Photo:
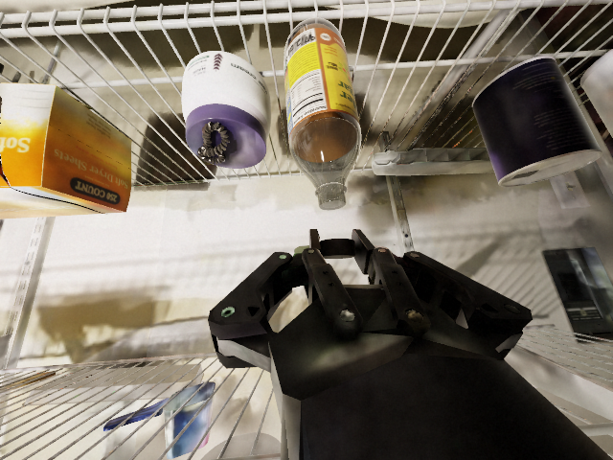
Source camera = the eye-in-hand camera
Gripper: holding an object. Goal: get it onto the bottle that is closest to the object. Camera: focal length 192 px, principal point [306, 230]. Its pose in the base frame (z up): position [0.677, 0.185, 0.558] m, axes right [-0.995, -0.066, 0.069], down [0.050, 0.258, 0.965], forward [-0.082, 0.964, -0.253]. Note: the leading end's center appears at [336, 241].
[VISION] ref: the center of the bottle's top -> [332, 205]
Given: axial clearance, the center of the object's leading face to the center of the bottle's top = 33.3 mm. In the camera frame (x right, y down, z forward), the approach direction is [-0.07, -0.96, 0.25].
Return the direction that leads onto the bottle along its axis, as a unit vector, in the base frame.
[0.00, 0.00, -1.00]

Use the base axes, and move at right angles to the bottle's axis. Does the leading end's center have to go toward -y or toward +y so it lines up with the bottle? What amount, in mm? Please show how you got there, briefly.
Move to the right ≈ -0.1 mm, along [-0.97, -0.23, 0.00]
Move away from the viewer ≈ 2.8 mm, along [-0.23, 0.97, 0.00]
y: -0.1 × -0.23 + 2.8 × 0.97 = 2.7 mm
Answer: +y, 2.7 mm

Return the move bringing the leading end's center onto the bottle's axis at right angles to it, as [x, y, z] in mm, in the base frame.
[-0.6, 2.7, 0.0]
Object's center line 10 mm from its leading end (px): [337, 253]
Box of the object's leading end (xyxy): [318, 238, 354, 245]
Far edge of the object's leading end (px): [336, 244]
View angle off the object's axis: 79°
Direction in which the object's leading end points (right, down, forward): [-0.01, -0.97, 0.25]
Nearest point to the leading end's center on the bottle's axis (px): [336, 242]
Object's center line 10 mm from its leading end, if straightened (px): [337, 253]
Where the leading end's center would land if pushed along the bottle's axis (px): [332, 204]
